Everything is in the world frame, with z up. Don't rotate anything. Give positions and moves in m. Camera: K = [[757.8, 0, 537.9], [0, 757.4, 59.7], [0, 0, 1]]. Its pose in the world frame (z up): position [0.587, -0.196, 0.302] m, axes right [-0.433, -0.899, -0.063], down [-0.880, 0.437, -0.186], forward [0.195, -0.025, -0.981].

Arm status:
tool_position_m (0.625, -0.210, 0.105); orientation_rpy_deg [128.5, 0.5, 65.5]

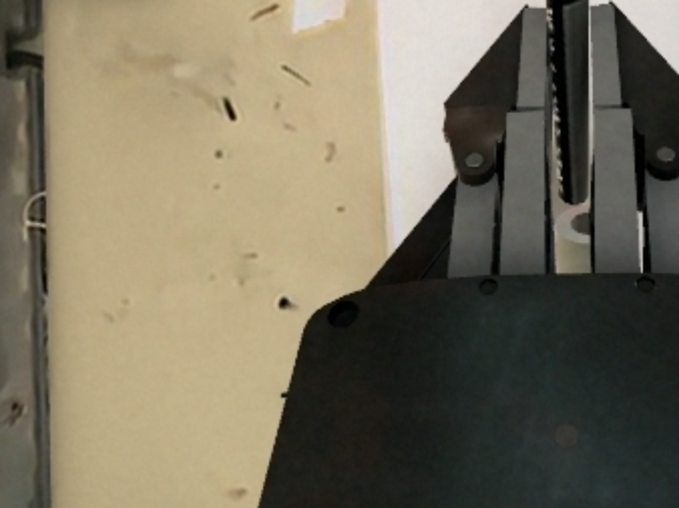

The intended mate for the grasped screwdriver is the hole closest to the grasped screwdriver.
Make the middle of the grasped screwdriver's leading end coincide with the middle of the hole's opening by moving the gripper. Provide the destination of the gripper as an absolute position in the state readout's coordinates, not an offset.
(0.615, -0.210, 0.095)
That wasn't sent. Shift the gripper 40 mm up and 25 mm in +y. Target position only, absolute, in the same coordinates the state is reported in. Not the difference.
(0.625, -0.185, 0.145)
